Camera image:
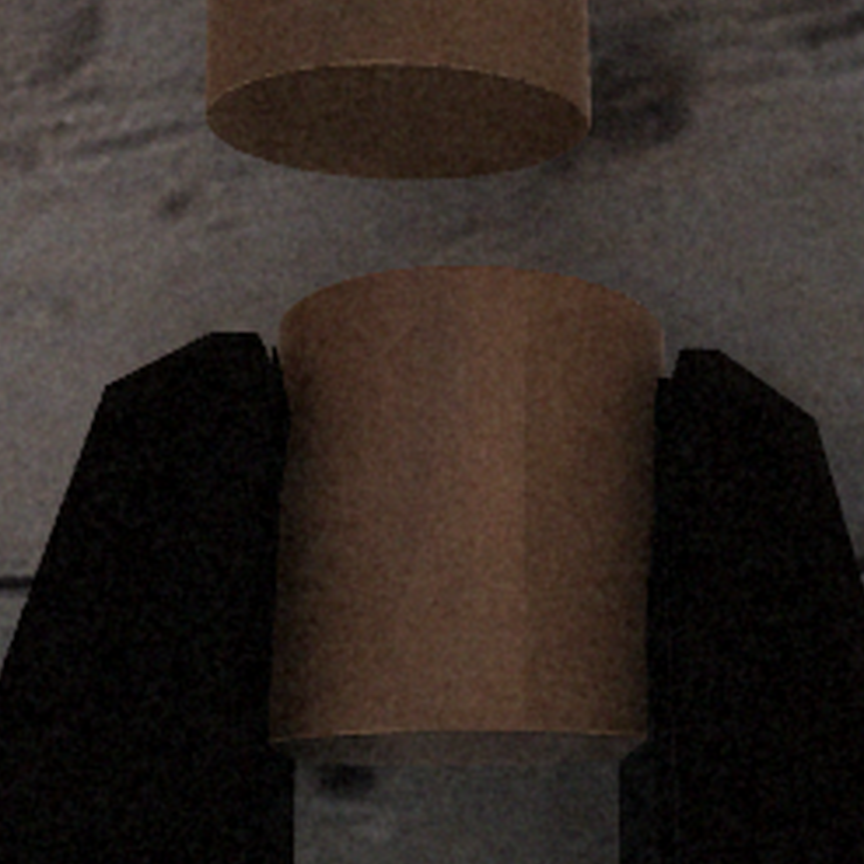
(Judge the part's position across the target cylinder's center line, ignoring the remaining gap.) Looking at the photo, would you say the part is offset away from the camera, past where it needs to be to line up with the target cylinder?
Yes

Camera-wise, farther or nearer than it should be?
Farther

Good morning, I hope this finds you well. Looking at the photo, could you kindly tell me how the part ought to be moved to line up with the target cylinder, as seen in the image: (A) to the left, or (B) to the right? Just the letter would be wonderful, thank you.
A

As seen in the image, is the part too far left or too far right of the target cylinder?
Too far right

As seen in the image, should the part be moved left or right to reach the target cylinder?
Left

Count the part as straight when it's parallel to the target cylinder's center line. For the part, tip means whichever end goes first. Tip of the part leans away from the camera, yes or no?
Yes

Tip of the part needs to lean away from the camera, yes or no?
No
